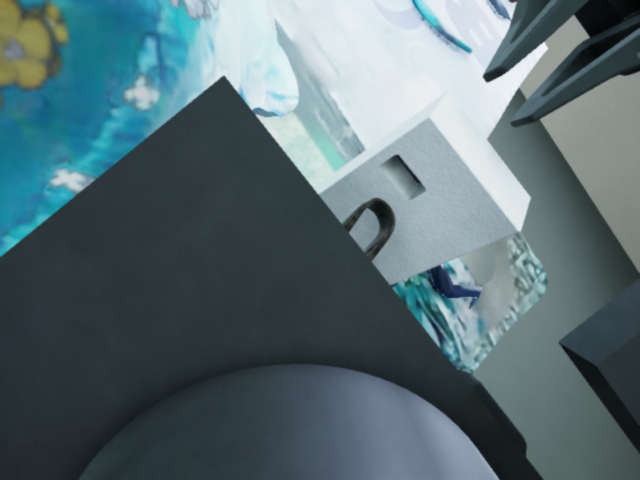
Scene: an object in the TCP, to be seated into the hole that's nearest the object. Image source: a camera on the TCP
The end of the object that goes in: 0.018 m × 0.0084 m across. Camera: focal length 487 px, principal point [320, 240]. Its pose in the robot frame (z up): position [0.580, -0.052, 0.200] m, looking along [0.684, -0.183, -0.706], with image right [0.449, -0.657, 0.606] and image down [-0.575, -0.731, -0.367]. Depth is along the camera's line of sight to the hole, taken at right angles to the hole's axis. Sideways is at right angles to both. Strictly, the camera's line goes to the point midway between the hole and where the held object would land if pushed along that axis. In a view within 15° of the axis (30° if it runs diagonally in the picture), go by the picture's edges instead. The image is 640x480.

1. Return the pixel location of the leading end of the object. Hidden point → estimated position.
[383, 208]
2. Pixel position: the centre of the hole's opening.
[402, 178]
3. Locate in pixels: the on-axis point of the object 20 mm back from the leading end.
[359, 236]
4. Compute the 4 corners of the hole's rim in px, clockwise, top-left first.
[378, 166], [397, 153], [427, 190], [407, 201]
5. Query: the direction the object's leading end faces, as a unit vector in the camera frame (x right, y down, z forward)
[0.54, -0.57, 0.62]
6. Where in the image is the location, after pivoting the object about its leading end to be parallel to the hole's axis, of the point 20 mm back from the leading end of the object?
[364, 236]
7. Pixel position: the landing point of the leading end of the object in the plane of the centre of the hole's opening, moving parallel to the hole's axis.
[403, 179]
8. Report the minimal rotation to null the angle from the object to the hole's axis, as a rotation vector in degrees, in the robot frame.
[0, 6, 3]
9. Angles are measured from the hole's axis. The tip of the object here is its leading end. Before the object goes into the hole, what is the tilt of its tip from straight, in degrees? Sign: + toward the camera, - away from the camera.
+5°
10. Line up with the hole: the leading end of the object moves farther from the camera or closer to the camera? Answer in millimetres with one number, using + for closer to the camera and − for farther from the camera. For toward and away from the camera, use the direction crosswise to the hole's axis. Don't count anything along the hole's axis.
0.6
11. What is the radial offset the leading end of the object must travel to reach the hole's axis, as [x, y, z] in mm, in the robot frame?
[0.0, 0.7, 0.4]
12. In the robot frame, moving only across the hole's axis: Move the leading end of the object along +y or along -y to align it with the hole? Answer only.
+y
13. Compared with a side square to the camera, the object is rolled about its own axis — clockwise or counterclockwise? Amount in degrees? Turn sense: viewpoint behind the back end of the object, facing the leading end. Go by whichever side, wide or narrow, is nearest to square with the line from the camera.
Clockwise, 17°
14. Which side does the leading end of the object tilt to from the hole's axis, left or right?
Right
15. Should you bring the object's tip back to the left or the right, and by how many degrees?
The left, 5°
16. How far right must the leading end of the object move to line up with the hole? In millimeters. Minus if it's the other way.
-0.6
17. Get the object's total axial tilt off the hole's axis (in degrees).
7°
